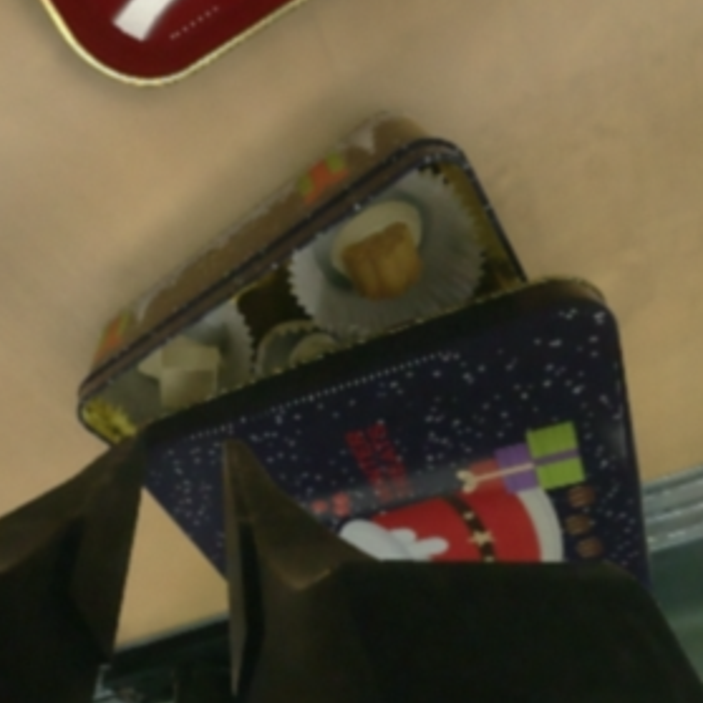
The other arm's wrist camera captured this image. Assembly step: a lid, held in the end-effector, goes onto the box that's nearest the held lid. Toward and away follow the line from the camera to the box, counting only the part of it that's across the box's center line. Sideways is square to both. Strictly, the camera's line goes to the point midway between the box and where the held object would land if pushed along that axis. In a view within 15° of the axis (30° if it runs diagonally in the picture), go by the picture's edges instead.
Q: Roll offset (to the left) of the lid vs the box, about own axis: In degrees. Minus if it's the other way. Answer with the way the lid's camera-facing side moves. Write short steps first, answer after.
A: Across its leading end, its midline runs from (216,552) to (632,453)
Matched to the box, that would run from (234,570) to (623,424)
So it's rolled about 11° to the right
Answer: -11

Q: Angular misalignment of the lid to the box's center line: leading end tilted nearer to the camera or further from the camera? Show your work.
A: If it were straight, the lid would be seen about 56° from end-on
It's seen about 52° from end-on
Its rear end leans 56 - 52 = 4° nearer to the camera, so its leading end points further from the camera
Answer: Further

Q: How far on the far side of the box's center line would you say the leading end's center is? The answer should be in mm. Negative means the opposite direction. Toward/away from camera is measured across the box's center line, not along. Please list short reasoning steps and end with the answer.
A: Leading end at (395,509), box at (350,431)
Gap along the axis ≈ 18.7 mm
Pushed straight on, it lands at (384,475)
Its miss has a component of 51.0 px further from the camera
Scale that way ≈ 1.49 px/mm
Offset = 51.0 / 1.49 = 34.2 mm
Answer: 34.2

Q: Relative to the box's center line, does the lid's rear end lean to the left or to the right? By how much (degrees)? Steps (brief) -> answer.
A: Leading end at (395,509)
10 mm back along its center line: (399,529)
If it were straight, that would be at (402,529)
The difference has a component of 2.4 px to the left
At about 2.46 px/mm, that's 2.4 / 2.46 = 1.0 mm
Its rear end leans asin(1.0 / 10) = 6° that way, so its leading end points to the right
Answer: Left, 6 degrees

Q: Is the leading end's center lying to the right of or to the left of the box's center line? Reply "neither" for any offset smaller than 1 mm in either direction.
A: Right

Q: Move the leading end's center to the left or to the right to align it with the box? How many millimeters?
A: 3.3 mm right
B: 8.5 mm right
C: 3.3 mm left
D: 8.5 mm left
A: D

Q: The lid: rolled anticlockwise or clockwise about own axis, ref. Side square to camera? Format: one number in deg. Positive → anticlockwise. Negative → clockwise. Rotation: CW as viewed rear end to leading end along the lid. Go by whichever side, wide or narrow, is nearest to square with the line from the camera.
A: 10
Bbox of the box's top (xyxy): [59, 128, 611, 580]
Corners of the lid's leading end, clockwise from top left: (110,427), (604,247), (649,583), (291,640)
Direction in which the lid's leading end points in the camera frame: [0.09, -0.57, 0.82]
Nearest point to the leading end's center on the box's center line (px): (360,465)
